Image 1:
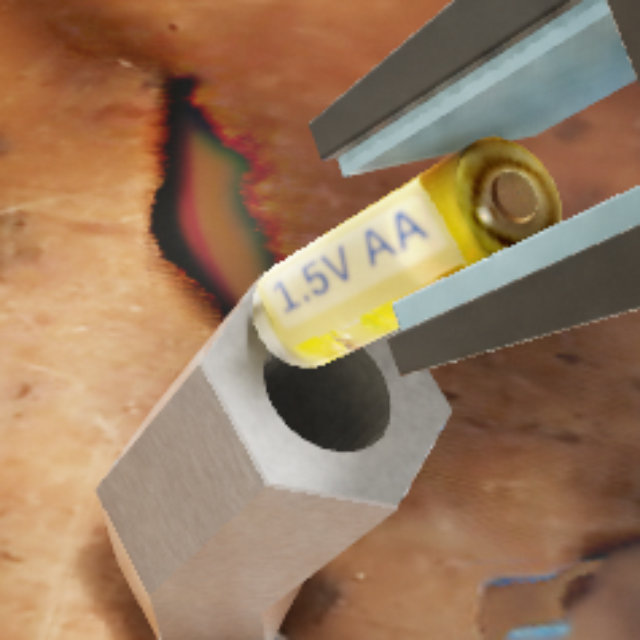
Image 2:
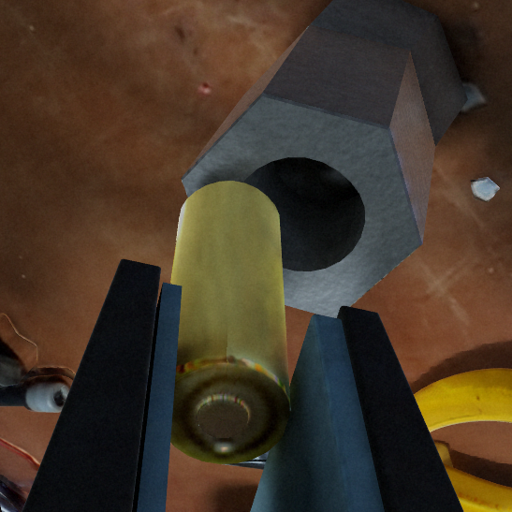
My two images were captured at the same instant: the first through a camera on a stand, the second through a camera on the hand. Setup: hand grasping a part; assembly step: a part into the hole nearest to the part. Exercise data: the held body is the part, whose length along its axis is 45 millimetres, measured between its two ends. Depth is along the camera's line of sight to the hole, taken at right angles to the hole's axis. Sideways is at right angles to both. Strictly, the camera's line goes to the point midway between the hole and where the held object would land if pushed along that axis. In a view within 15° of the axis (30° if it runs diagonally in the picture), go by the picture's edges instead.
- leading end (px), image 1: (298, 315)
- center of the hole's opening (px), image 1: (330, 386)
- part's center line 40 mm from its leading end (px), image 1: (486, 211)
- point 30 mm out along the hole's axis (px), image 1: (444, 272)
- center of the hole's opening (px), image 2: (300, 212)
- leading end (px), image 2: (229, 219)
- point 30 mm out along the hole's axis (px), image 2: (259, 309)
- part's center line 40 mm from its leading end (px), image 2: (223, 387)
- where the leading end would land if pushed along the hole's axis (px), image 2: (236, 208)
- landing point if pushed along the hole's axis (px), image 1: (284, 331)
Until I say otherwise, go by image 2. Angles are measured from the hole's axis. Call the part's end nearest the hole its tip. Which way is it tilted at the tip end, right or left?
left
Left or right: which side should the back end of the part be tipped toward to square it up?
Left
